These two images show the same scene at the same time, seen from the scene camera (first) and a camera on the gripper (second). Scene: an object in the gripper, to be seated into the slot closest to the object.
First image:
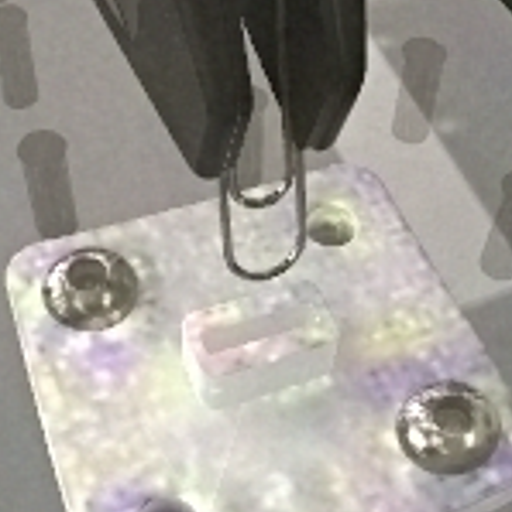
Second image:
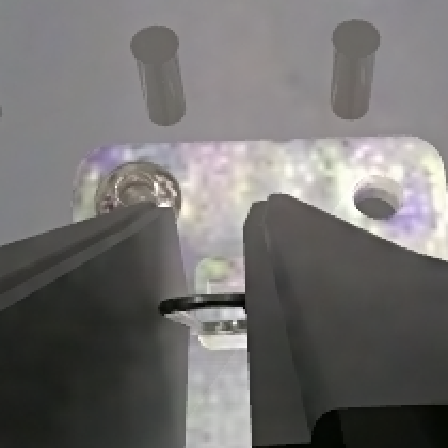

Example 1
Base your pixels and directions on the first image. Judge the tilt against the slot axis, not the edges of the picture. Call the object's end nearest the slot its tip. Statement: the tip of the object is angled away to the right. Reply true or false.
true

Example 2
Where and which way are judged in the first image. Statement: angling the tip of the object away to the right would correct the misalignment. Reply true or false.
false

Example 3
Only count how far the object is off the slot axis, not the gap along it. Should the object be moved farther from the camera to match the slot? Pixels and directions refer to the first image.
No

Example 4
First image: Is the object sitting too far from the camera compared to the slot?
Yes

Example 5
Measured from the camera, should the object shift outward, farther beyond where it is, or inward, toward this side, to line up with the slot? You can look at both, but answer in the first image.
Inward

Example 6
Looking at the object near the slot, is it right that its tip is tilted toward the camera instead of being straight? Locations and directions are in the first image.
Yes

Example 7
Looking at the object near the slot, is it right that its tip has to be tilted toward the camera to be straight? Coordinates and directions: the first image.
No

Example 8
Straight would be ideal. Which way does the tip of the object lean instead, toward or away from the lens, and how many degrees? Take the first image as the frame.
Toward the lens, 17°
